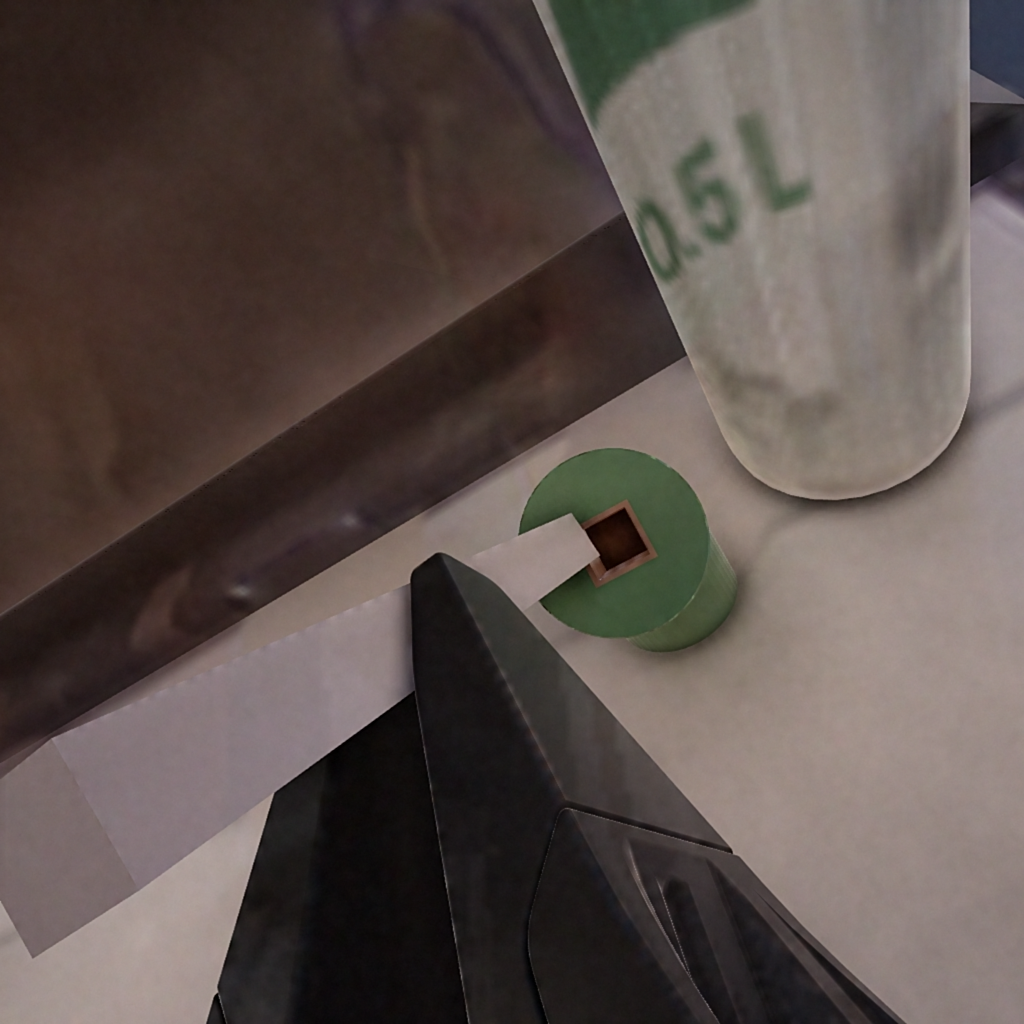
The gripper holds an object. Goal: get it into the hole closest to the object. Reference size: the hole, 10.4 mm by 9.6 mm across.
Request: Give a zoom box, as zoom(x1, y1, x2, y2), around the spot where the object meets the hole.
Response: zoom(430, 450, 690, 710)
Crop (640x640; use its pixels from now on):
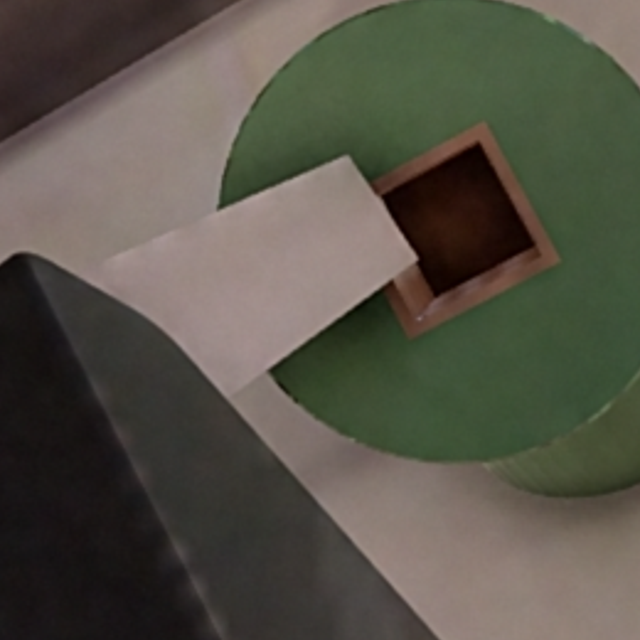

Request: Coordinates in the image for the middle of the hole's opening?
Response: (446, 230)

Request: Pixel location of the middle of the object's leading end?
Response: (329, 243)

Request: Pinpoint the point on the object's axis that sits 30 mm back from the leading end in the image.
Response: (188, 325)

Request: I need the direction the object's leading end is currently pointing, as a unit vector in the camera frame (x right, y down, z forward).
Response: [0.33, -0.11, 0.94]

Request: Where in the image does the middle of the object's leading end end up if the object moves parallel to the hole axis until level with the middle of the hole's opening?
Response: (334, 240)

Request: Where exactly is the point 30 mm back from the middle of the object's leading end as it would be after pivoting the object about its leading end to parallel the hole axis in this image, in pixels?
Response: (258, 279)

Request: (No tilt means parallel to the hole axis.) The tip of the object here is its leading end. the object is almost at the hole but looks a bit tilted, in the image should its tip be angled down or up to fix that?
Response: its tip should be angled down.

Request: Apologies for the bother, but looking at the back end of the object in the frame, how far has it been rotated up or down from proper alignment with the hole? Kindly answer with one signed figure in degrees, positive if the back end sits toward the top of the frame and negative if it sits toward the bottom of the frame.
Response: -5°

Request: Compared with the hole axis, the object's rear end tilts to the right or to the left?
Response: Left

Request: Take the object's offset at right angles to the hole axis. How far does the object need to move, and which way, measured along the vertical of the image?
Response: 0.8 mm toward the top

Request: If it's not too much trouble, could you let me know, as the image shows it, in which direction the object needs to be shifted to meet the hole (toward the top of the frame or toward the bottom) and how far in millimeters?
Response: Toward the top of the frame, 0.8 mm

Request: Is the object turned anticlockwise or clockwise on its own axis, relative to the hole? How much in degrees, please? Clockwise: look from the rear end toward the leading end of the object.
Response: Anticlockwise, 6°

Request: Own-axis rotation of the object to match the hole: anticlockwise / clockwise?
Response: Clockwise

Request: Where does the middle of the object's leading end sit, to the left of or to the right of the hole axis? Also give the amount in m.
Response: Left, 0.0083 m

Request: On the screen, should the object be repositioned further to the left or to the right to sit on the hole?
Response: It should be repositioned further to the right.
